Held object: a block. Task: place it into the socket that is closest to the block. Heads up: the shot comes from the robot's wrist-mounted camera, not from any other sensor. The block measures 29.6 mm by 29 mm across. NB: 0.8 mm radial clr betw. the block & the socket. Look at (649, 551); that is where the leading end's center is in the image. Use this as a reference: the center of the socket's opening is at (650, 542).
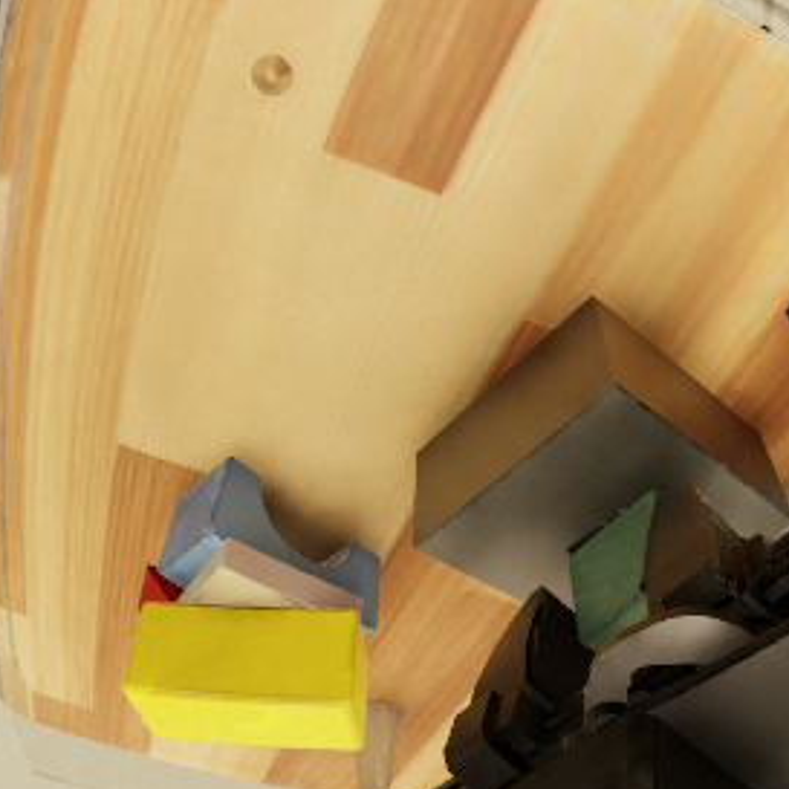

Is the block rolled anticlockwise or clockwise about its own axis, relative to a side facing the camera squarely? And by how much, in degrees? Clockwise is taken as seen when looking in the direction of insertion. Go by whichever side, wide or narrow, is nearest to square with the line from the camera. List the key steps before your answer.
Across its leading end, its midline runs from (605, 586) to (694, 514)
Square to the camera, that would run from (590, 567) to (707, 534)
So it's rolled about 29° anticlockwise
Answer: 29° anticlockwise

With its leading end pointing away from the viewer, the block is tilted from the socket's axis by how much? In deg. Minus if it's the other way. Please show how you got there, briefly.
If it were straight, the block would be seen about 52° from end-on
It's seen about 40° from end-on
Its back end leans 52 - 40 = 12° toward the viewer, so its leading end points away from the viewer
Answer: +12

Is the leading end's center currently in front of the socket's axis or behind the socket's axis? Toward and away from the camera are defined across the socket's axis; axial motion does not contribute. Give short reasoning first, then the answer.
Leading end at (649, 551), socket at (650, 542)
Gap along the axis ≈ 6.3 mm
Pushed straight in, it lands at (644, 532)
Its miss has a component of 11.7 px toward the viewer
Scale that way ≈ 2.48 px/mm
Offset = 11.7 / 2.48 = 4.7 mm
Answer: in front

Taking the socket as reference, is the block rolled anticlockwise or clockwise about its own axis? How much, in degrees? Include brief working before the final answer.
Across its leading end, its midline runs from (605, 586) to (694, 514)
Matched to the socket, that would run from (606, 586) to (693, 513)
So it's rolled about 1° clockwise
Answer: 1° clockwise

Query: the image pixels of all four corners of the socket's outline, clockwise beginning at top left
(564, 550), (658, 482), (733, 533), (643, 593)

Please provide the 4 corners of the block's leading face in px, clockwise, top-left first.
(564, 557), (655, 481), (730, 544), (642, 612)

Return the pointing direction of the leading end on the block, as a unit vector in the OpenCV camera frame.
[-0.06, -0.43, 0.90]

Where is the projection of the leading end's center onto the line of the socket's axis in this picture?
(654, 561)

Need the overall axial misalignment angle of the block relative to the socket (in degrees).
12
